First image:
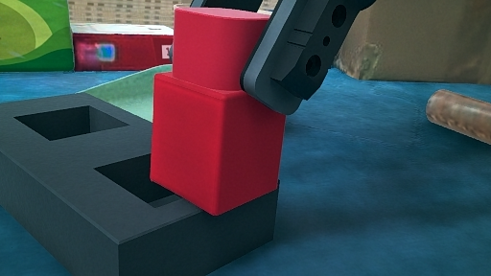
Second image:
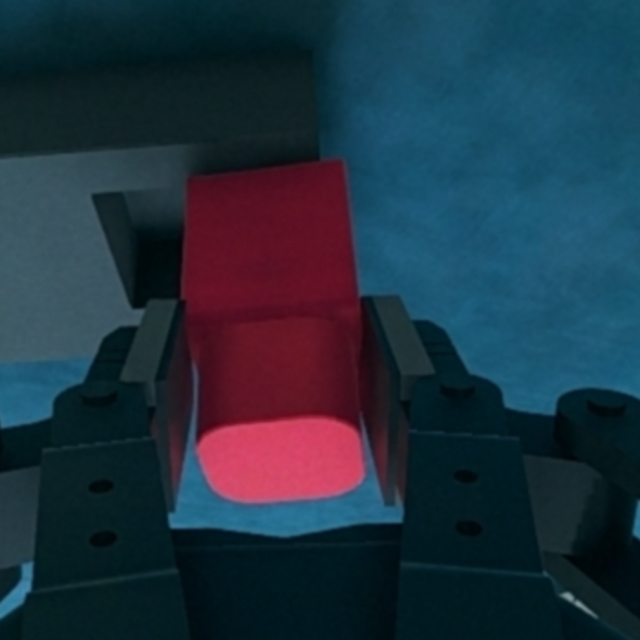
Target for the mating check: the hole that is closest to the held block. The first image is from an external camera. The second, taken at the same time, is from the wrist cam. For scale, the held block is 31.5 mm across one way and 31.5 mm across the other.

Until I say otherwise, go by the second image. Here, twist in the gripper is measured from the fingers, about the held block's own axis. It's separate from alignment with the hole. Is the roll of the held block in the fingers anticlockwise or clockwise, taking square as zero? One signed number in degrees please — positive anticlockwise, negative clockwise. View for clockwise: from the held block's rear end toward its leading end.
7
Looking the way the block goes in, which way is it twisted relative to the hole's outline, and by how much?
Counterclockwise, 2°
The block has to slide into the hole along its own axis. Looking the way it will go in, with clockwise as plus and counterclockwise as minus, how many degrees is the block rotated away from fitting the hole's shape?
-2°
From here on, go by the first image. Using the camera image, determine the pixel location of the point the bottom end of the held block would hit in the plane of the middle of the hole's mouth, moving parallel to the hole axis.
(214, 185)
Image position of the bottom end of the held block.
(214, 184)
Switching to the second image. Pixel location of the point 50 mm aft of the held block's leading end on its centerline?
(281, 424)
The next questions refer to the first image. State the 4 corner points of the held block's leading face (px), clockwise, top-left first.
(149, 181), (214, 160), (278, 188), (214, 217)
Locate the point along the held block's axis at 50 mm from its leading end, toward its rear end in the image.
(226, 38)
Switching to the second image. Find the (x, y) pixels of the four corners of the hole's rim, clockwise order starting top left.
(89, 193), (274, 179), (289, 298), (131, 309)
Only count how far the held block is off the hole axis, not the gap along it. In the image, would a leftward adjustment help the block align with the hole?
Yes
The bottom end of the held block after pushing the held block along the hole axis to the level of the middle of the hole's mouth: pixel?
(275, 221)
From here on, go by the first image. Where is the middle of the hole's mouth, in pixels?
(166, 173)
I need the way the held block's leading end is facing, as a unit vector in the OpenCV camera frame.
[-0.09, 0.94, 0.33]
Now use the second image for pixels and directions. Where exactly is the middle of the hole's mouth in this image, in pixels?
(196, 250)
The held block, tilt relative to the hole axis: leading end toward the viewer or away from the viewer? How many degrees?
away, 1°
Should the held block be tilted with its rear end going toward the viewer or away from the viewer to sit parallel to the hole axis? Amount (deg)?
away, 1°
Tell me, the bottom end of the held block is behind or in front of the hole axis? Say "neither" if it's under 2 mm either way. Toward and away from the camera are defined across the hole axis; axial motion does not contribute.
in front
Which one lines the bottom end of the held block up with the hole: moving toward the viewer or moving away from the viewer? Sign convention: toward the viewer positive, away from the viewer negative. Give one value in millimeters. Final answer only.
-9.3
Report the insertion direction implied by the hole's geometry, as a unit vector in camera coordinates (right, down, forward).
[-0.03, -0.80, 0.59]
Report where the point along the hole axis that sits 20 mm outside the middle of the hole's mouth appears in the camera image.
(193, 322)
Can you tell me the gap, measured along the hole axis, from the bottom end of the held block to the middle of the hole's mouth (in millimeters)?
0.3 mm
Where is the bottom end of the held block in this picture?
(275, 222)
